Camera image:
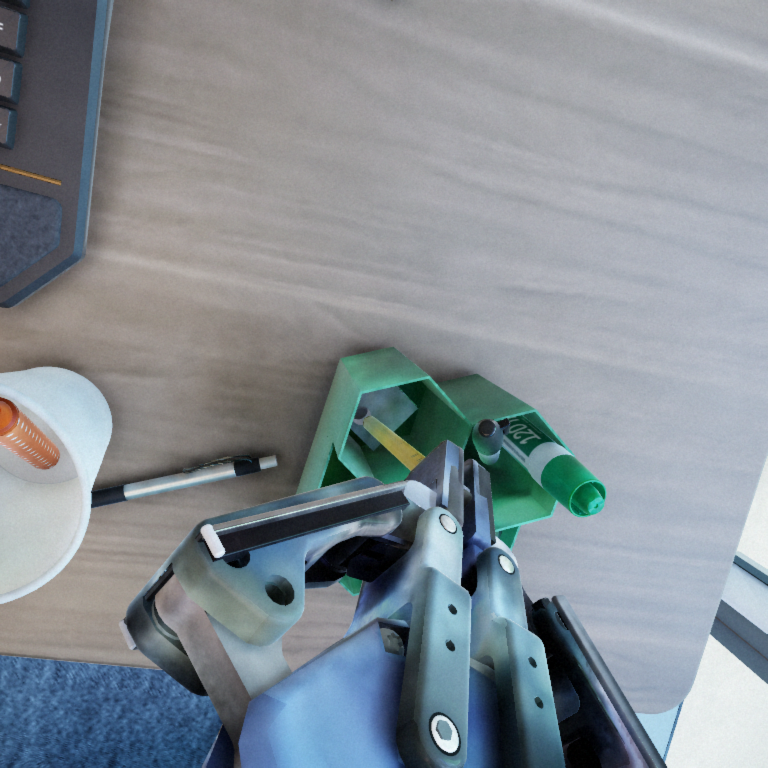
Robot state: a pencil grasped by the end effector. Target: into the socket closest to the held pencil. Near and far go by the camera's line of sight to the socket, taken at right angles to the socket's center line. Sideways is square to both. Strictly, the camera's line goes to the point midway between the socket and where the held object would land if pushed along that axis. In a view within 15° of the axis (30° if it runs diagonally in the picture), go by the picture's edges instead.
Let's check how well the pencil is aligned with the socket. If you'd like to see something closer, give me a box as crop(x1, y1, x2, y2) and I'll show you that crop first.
crop(320, 370, 420, 470)
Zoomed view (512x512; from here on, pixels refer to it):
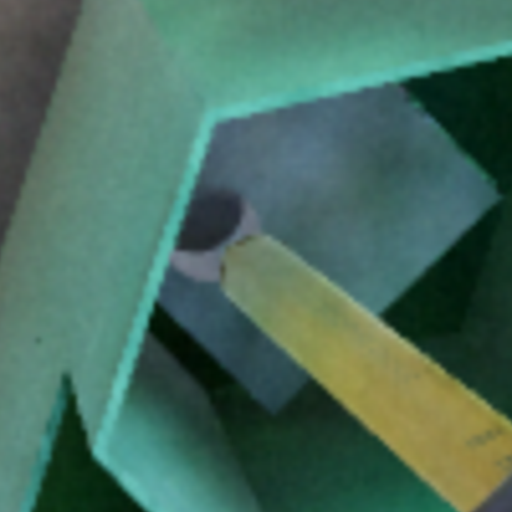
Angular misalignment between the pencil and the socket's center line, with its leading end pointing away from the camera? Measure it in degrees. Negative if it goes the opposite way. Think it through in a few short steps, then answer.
If it were straight, the pencil would be seen about 16° from end-on
It's seen about 14° from end-on
Its tail end leans 16 - 14 = 2° closer to the camera, so its leading end points farther from the camera
Answer: 2
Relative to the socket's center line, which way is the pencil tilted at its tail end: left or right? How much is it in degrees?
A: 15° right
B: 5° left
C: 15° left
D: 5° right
D
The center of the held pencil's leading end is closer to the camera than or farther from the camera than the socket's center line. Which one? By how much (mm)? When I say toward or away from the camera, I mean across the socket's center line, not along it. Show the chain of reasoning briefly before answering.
Leading end at (226, 246), socket at (211, 233)
Gap along the axis ≈ 1.2 mm
Pushed straight in, it lands at (224, 243)
Its miss has a component of 14.7 px farther from the camera
Scale that way ≈ 9.72 px/mm
Offset = 14.7 / 9.72 = 1.5 mm
Answer: 1.5 mm farther
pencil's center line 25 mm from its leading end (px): (276, 288)
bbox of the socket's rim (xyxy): [163, 186, 260, 281]
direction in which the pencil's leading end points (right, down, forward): [-0.21, -0.10, 0.97]
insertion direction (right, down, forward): [-0.16, -0.19, 0.97]
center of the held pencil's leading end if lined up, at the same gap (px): (213, 236)
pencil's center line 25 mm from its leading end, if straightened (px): (263, 312)
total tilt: 6°
